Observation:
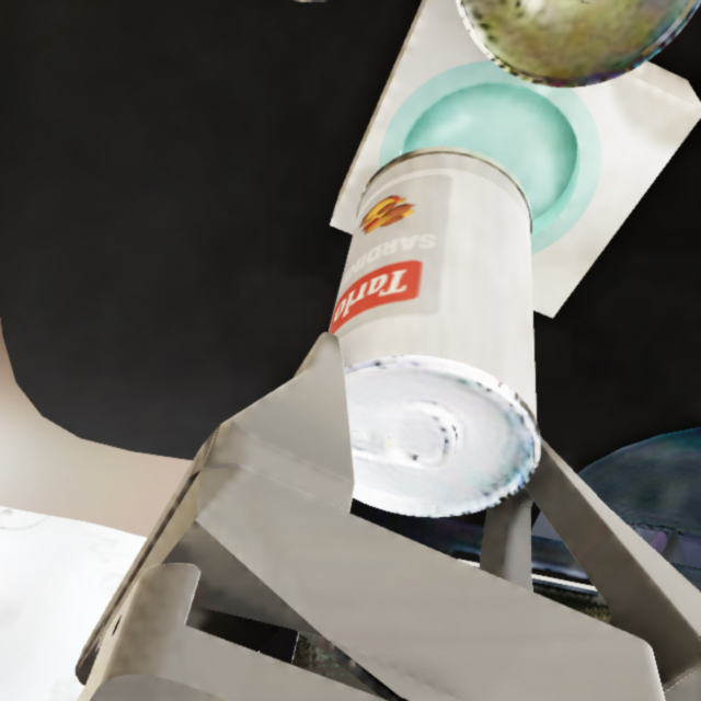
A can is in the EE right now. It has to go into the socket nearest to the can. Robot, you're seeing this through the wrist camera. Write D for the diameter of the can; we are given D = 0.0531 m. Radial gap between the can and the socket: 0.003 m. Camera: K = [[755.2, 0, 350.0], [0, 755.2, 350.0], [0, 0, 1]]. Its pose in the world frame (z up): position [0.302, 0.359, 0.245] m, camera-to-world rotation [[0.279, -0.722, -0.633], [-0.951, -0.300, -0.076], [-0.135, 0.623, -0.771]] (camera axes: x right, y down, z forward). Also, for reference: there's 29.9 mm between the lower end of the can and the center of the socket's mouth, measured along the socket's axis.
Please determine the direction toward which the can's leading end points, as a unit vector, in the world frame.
[0.09, 0.01, -1.00]

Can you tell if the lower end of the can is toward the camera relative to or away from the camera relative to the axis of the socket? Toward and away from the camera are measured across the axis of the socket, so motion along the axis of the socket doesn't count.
Away

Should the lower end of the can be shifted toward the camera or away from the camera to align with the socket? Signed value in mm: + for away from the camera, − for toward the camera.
-4

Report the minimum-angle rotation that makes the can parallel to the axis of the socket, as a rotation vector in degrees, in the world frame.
[-1, 5, 0]

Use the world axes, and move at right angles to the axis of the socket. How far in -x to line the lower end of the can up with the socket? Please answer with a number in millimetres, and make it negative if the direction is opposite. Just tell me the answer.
-8

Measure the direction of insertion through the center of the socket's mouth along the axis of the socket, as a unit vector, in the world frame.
[0.00, 0.00, -1.00]

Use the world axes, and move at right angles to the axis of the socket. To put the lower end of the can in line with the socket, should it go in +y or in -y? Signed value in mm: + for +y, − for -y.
-11

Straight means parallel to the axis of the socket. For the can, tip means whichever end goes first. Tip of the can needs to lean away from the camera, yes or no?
Yes

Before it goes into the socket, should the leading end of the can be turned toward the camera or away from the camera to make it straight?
away

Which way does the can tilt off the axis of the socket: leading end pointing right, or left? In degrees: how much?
Right, 1°

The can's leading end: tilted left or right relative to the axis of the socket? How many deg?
Right, 1°

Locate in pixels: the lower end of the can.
(442, 225)

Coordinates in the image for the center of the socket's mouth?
(487, 171)

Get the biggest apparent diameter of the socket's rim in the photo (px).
183 px

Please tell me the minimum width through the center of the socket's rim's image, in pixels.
165 px

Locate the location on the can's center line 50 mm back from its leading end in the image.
(430, 335)

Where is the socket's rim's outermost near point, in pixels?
(492, 81)

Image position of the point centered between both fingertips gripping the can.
(420, 401)

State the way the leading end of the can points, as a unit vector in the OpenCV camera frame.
[0.15, -0.69, 0.71]

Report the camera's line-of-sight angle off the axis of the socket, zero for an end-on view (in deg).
25°

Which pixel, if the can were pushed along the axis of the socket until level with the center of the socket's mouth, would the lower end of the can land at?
(446, 181)
